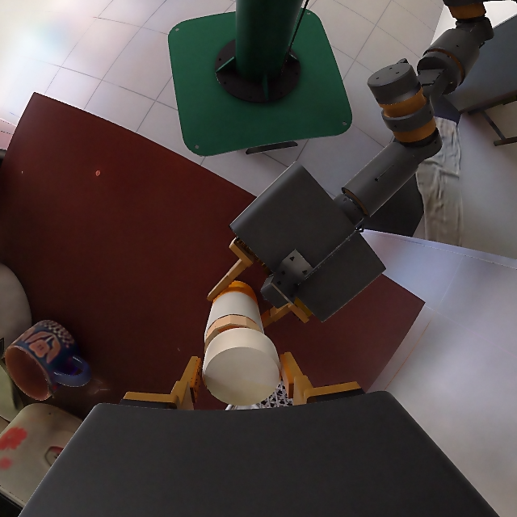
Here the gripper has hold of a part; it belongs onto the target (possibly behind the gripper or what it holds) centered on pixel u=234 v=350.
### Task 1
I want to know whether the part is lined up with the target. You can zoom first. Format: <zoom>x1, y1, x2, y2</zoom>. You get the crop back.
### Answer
<zoom>180, 290, 320, 430</zoom>
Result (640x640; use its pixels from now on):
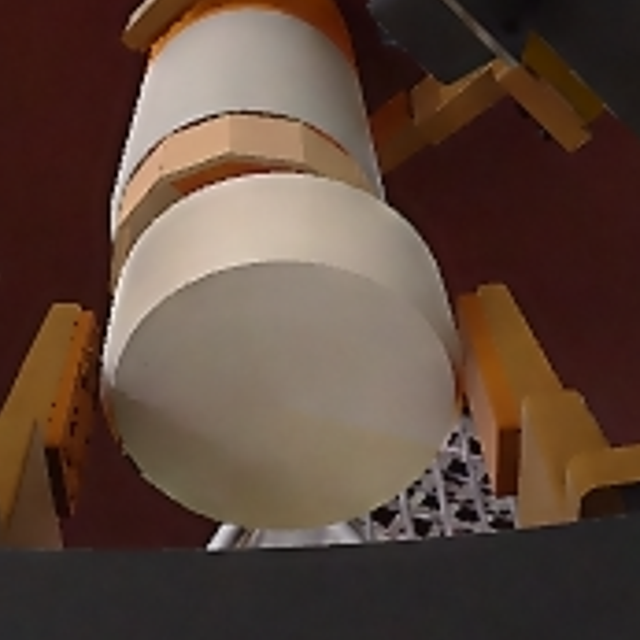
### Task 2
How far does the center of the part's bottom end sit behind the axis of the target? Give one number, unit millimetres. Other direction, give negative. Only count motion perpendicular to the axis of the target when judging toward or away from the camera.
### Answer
-3
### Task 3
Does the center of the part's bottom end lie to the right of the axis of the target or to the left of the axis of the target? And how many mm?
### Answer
right, 5 mm
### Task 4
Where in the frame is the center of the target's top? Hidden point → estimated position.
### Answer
(248, 278)
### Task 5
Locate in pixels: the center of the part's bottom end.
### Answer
(280, 320)
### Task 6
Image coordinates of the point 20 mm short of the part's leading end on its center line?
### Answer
(283, 393)
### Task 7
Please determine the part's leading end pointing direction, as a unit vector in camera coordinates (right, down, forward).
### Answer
[-0.07, -0.18, 0.98]
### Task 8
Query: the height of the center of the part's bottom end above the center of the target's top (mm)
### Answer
19 mm
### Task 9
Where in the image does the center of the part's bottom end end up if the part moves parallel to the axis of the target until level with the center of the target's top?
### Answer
(278, 261)
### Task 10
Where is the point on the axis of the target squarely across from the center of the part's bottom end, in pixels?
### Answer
(247, 338)
